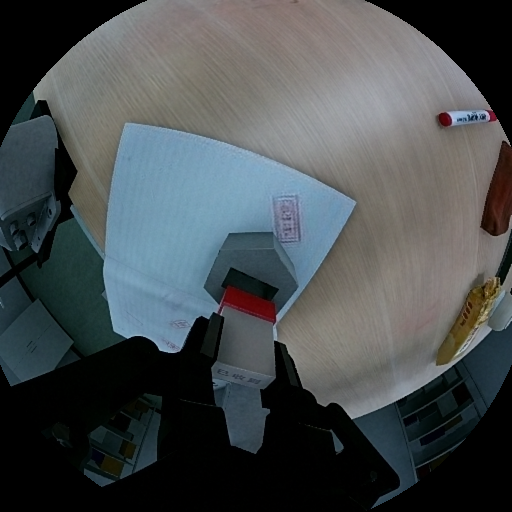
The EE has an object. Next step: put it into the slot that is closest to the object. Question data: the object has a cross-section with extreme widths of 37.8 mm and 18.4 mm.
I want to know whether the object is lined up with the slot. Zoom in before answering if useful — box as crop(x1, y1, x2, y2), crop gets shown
crop(130, 250, 330, 450)
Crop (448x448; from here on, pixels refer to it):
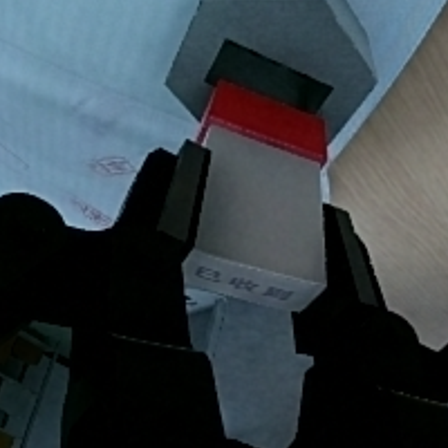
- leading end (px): (263, 120)
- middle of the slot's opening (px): (268, 85)
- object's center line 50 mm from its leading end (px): (249, 235)
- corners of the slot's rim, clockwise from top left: (225, 37), (334, 87), (306, 126), (203, 82)
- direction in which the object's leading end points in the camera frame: [0.03, -0.36, 0.93]
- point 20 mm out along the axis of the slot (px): (262, 125)
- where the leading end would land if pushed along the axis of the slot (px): (263, 114)
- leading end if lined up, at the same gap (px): (267, 91)
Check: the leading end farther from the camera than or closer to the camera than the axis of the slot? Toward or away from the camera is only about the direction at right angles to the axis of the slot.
farther
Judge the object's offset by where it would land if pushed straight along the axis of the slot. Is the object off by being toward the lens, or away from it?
Away from the lens, 12.3 mm.
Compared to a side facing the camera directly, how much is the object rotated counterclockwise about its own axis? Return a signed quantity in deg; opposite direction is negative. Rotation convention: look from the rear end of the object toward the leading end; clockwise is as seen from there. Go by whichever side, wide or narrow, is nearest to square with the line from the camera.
-17
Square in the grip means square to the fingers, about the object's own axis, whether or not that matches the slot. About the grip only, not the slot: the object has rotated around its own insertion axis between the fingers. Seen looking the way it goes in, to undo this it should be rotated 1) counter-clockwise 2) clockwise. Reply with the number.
2
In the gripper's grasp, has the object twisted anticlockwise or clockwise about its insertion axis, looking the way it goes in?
Anticlockwise
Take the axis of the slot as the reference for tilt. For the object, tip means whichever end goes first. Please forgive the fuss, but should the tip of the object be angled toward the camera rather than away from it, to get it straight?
Yes
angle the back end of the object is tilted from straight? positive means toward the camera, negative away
+5°
